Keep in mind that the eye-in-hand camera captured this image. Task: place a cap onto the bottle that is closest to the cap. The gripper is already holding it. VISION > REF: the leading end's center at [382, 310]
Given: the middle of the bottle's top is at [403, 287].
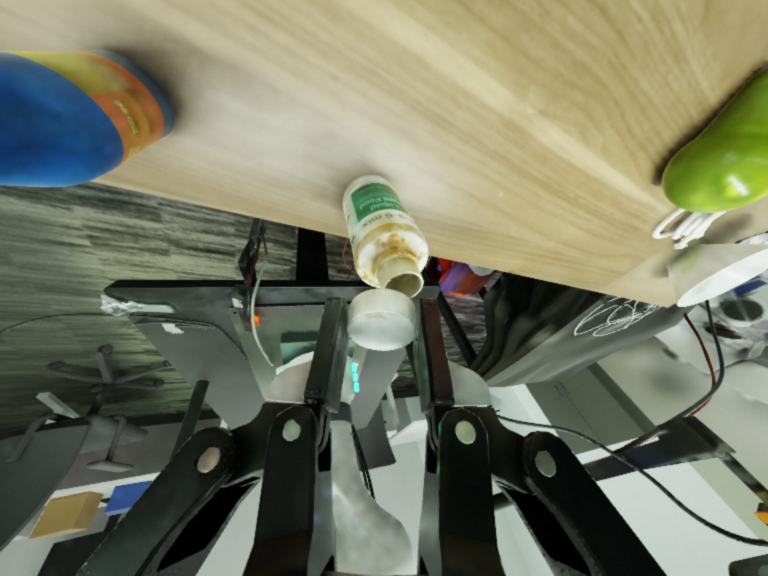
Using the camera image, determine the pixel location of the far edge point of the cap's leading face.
[389, 328]

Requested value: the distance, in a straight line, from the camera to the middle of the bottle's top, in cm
11.3 cm

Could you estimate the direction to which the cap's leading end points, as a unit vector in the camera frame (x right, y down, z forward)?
[0.03, -0.71, 0.70]

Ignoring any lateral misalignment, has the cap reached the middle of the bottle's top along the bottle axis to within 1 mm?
No

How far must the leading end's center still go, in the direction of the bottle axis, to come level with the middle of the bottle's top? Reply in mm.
17.1 mm

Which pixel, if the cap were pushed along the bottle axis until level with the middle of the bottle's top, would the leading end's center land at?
[374, 282]

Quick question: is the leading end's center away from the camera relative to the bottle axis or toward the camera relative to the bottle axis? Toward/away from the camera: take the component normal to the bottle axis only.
Toward

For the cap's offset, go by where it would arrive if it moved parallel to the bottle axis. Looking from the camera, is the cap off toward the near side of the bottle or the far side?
Near side

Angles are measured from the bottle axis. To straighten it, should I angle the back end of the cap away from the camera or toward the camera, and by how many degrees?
Away from the camera, 5 degrees

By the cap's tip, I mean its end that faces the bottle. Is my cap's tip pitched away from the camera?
Yes.

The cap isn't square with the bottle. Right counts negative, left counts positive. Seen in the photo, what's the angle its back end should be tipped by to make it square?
-14°

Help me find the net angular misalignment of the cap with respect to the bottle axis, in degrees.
15 degrees
